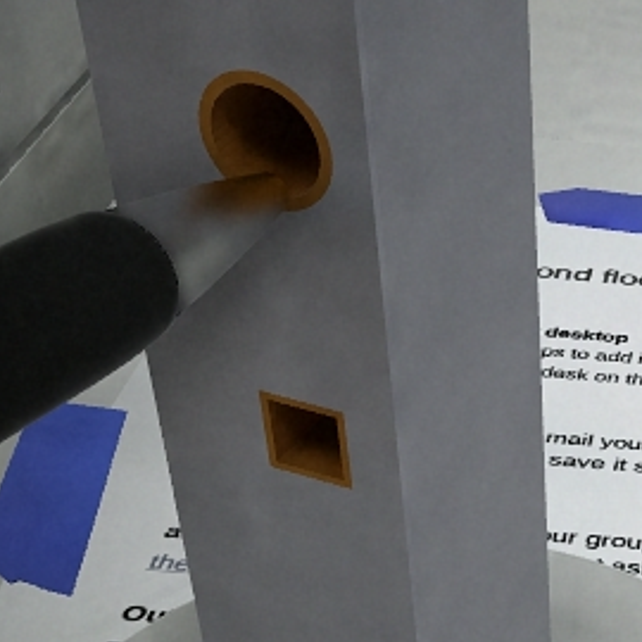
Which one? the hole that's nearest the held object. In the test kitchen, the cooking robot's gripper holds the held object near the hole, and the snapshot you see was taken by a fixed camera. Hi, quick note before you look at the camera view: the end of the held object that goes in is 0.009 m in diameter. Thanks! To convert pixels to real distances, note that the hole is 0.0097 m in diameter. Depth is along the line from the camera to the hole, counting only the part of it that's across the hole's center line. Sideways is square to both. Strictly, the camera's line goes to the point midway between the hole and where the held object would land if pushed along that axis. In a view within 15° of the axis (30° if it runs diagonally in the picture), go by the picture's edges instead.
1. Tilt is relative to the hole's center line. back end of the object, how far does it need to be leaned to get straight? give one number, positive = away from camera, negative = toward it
+4.5°

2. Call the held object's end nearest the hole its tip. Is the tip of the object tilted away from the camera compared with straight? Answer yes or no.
yes

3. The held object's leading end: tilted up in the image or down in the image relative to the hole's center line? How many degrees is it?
Down, 5.0°

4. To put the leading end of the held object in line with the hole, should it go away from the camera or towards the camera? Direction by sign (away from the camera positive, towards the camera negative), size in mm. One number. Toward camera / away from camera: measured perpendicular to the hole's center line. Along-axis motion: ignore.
-2.7

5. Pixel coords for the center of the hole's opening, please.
[265, 142]

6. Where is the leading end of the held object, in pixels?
[270, 192]

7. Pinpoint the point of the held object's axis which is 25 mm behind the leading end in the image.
[56, 311]

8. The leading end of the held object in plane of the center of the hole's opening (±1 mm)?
Yes

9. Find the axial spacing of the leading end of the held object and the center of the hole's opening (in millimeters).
0.3 mm

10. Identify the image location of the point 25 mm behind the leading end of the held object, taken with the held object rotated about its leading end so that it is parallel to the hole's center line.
[62, 348]

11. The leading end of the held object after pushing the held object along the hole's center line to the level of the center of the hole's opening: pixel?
[272, 190]

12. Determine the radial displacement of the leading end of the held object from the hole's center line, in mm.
4.3 mm
